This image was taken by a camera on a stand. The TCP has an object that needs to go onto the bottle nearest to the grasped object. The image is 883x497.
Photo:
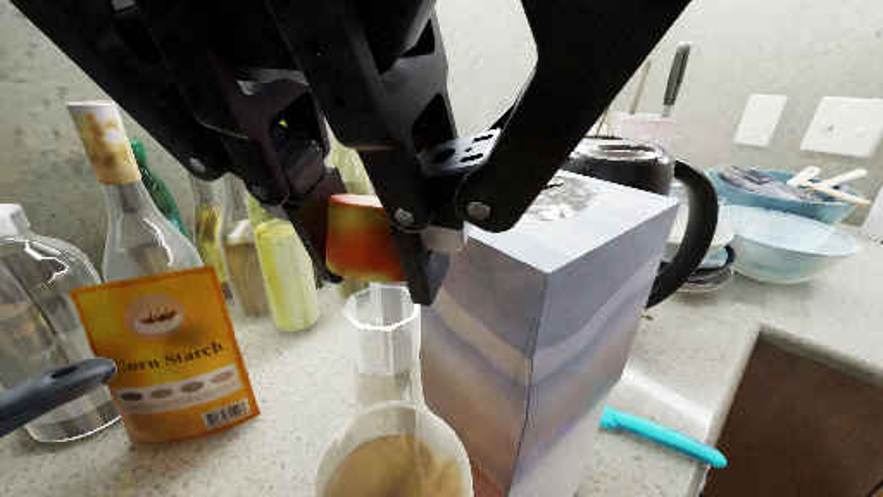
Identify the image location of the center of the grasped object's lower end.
(373, 268)

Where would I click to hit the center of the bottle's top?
(382, 305)

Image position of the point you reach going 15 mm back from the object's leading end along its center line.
(377, 224)

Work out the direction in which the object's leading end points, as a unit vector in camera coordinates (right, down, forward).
[-0.13, 0.97, 0.21]

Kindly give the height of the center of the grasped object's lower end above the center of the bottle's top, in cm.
1.0 cm

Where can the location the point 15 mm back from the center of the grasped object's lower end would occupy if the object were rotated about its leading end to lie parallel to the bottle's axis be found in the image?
(370, 227)

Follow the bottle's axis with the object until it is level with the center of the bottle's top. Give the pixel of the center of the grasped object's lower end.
(375, 292)

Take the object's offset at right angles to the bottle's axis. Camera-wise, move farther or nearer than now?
Nearer

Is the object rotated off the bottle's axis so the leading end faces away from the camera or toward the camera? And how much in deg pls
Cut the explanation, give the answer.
toward, 13.8°

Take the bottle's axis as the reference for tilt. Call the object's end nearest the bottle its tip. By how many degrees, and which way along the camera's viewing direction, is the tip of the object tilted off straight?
13.8° toward the camera
